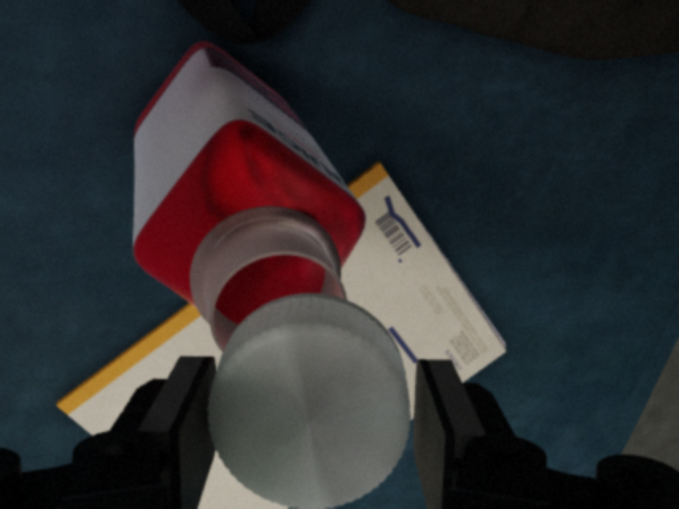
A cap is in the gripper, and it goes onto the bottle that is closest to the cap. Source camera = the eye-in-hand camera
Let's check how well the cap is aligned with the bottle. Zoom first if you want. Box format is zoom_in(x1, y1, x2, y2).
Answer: zoom_in(140, 169, 480, 509)
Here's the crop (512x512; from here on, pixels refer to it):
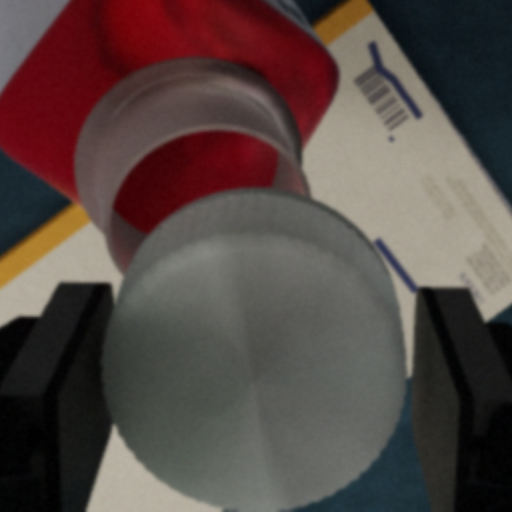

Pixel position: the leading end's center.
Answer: [259, 321]

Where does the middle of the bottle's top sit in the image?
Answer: [210, 220]

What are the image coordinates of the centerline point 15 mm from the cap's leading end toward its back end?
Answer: [256, 368]

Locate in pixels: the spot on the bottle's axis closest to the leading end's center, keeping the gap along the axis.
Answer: [240, 302]

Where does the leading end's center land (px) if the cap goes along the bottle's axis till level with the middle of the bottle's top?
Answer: [228, 237]

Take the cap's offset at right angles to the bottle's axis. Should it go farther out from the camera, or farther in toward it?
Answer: Farther in toward the camera, 4.2 mm.

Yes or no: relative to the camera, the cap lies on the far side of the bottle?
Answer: Yes

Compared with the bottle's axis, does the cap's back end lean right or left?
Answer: Left

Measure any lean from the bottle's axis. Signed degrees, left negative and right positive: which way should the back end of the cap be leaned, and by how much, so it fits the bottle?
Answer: +10°

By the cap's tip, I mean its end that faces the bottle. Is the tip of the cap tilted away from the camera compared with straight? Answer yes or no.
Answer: yes

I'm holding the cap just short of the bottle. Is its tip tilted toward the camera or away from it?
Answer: Away from the camera.
